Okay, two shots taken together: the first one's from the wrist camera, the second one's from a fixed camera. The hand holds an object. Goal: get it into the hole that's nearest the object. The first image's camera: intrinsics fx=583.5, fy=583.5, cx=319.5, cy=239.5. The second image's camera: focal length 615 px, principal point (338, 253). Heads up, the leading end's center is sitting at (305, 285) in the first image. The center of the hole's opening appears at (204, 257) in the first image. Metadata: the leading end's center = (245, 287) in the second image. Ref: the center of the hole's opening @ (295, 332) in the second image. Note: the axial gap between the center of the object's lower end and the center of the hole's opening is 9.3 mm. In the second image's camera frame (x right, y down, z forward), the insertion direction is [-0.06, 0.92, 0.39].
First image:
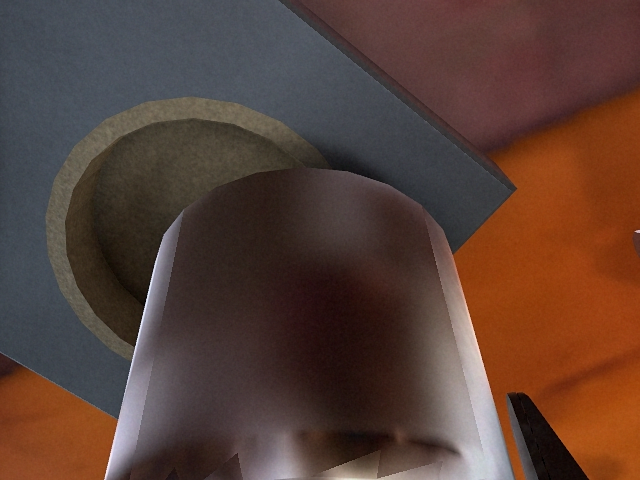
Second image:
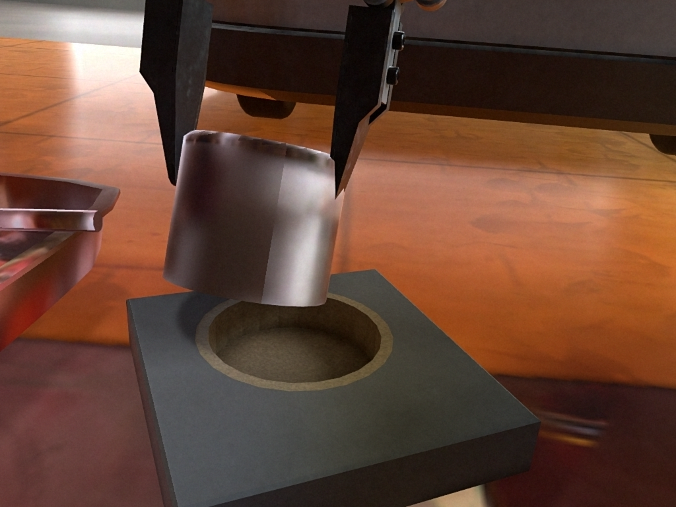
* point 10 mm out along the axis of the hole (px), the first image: (193, 281)
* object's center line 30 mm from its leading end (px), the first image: (308, 442)
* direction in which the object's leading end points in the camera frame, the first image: [-0.03, -0.69, 0.72]
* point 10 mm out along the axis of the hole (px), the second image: (296, 304)
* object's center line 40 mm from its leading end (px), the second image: (266, 165)
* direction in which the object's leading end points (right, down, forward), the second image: [-0.18, 0.98, 0.07]
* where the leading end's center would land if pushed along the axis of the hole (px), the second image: (245, 312)
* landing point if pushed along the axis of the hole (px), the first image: (308, 263)
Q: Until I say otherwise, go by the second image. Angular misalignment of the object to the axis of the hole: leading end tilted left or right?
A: left
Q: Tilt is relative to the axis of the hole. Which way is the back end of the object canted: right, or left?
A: It's canted right.
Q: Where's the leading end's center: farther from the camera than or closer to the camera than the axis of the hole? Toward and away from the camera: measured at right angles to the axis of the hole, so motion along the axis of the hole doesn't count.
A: farther
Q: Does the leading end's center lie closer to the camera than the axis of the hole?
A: no
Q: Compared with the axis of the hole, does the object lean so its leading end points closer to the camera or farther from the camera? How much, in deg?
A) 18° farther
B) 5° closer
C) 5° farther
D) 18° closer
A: D
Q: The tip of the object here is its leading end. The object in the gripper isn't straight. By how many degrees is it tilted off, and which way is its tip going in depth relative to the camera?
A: 18°, tip toward the camera
